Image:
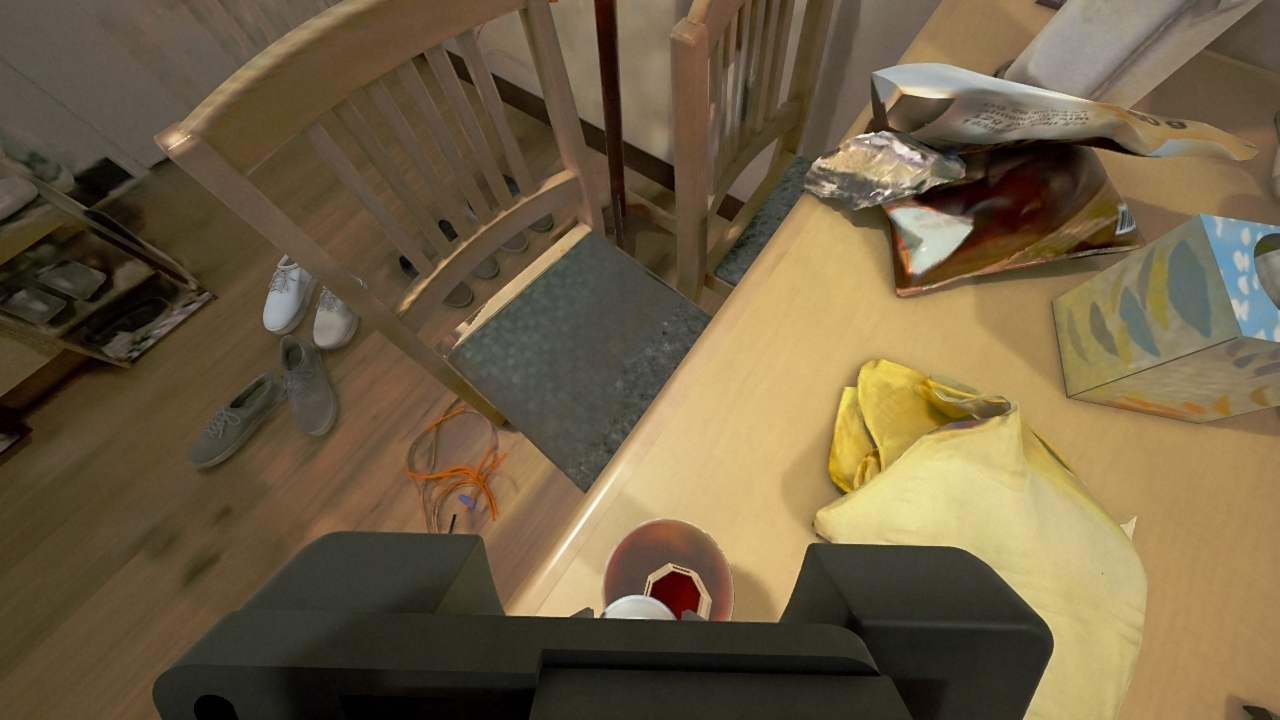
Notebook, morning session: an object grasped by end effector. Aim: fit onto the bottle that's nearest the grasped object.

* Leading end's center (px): (637, 645)
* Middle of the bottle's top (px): (677, 604)
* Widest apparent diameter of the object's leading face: 105 px
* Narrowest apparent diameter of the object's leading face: 92 px
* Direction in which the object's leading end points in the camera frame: [0.00, 0.25, 0.97]
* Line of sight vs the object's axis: 19 degrees

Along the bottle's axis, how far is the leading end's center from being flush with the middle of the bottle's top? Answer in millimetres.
Unclear from nearly end-on: roughly 1 to 21 mm. A look from the side would help.
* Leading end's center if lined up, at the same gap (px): (678, 606)
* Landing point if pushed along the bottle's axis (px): (637, 641)

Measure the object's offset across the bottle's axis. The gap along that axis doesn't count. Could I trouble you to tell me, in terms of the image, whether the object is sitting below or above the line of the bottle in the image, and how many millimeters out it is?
Below, 11.6 mm

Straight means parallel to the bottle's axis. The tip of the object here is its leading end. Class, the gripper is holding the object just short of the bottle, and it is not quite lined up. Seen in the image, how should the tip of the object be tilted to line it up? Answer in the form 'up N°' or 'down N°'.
down 8°

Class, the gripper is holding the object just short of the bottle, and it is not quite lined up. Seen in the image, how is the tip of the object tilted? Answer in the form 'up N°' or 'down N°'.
up 8°
